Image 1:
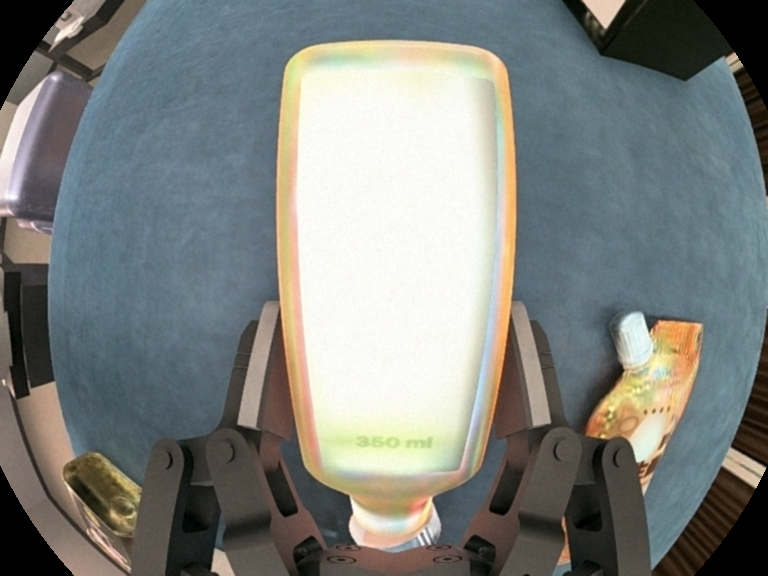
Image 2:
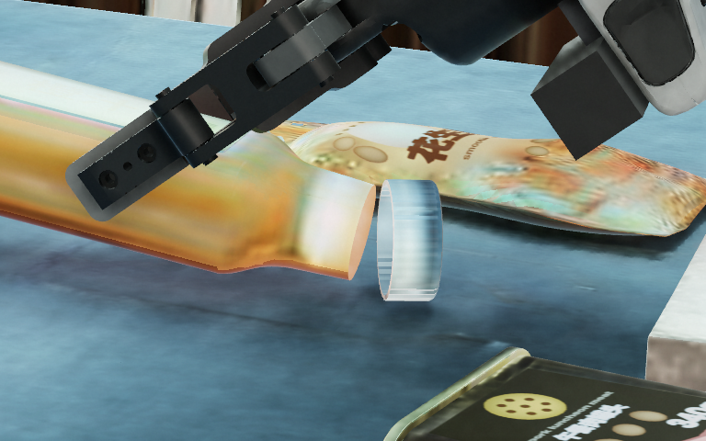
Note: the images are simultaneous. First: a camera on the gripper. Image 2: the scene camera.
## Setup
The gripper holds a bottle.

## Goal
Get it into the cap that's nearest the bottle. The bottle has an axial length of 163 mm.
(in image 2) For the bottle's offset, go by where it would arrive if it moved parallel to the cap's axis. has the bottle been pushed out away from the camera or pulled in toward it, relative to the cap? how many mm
pushed out away from the camera, 2 mm

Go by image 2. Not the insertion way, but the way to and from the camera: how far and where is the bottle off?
2 mm too far from the camera

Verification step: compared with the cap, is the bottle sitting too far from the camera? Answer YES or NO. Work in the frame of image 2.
YES

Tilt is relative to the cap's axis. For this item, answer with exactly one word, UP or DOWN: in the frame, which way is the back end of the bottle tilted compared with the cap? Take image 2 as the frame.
UP

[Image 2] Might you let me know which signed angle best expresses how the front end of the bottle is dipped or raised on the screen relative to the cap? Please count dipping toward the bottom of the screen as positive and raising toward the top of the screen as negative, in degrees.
+14°

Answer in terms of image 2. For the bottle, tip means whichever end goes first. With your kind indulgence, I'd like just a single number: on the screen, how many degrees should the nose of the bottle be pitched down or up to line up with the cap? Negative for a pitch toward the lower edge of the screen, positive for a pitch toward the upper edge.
+14°

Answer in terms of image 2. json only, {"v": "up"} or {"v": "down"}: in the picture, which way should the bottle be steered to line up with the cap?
{"v": "down"}

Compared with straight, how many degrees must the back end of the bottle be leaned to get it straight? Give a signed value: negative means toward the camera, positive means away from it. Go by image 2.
-15°
